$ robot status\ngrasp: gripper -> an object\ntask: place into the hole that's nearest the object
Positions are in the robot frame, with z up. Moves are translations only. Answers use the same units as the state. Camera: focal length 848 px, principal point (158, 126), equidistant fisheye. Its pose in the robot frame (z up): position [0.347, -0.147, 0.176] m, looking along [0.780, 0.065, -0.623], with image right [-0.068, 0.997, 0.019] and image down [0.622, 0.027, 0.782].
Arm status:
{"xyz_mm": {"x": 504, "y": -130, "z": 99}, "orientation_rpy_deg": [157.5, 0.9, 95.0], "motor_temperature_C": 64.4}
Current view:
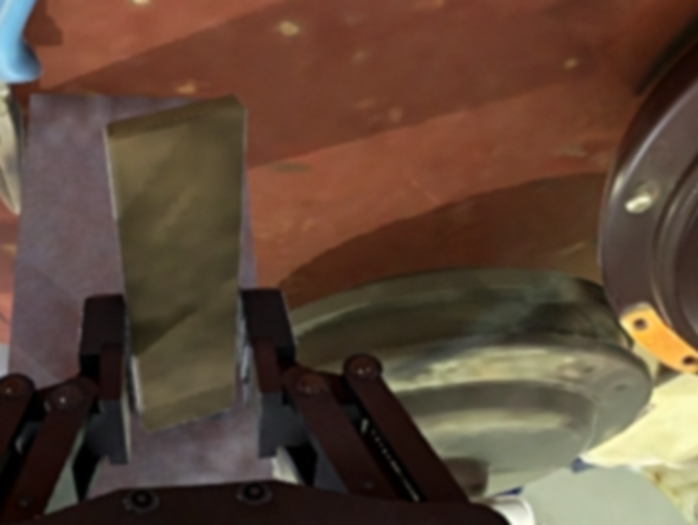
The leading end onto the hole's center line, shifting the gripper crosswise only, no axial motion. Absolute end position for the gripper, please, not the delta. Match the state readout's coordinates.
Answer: {"x": 504, "y": -130, "z": 95}
